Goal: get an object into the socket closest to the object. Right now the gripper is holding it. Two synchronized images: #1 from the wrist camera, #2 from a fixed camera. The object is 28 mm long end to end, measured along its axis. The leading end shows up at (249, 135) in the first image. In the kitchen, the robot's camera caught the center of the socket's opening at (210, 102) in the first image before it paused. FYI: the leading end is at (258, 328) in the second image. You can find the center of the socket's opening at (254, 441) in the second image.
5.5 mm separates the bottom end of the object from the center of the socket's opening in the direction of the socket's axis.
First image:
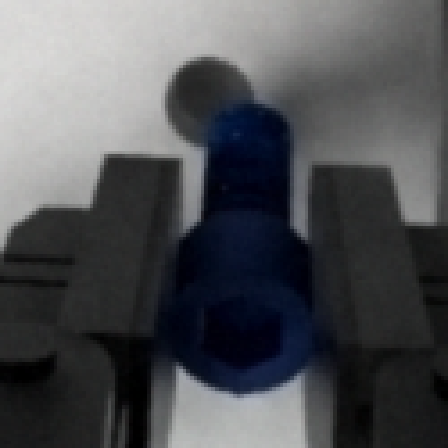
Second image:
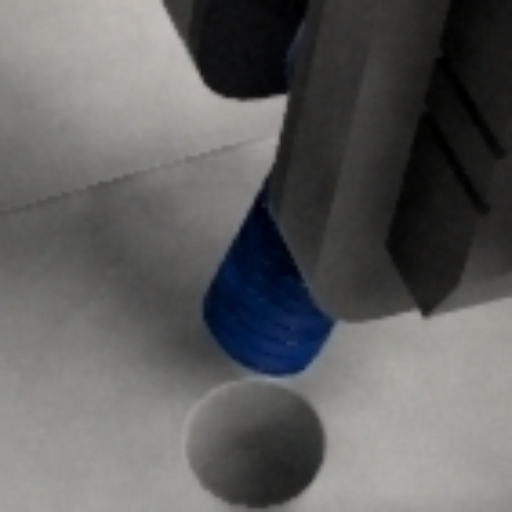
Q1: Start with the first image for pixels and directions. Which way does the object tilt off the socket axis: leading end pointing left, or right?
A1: left
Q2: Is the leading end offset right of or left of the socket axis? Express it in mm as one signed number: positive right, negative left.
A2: +4.4
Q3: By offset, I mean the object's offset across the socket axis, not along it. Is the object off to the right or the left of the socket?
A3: It's off to the right.
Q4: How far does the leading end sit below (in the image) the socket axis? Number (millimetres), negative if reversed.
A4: +1.9
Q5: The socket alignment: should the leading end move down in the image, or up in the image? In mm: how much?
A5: up, 1.9 mm
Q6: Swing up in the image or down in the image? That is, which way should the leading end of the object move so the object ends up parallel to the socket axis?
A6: down
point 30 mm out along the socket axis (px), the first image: (178, 178)
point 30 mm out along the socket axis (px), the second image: (282, 153)
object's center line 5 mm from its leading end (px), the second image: (288, 275)
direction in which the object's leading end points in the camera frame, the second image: [-0.38, 0.80, 0.46]
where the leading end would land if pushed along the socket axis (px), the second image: (254, 375)
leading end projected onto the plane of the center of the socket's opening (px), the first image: (253, 123)
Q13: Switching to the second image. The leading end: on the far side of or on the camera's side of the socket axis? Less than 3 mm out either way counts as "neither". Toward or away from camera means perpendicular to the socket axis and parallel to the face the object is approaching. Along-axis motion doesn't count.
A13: far side
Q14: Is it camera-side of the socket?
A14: No.
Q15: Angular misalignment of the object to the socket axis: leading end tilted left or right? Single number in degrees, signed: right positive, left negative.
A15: -18
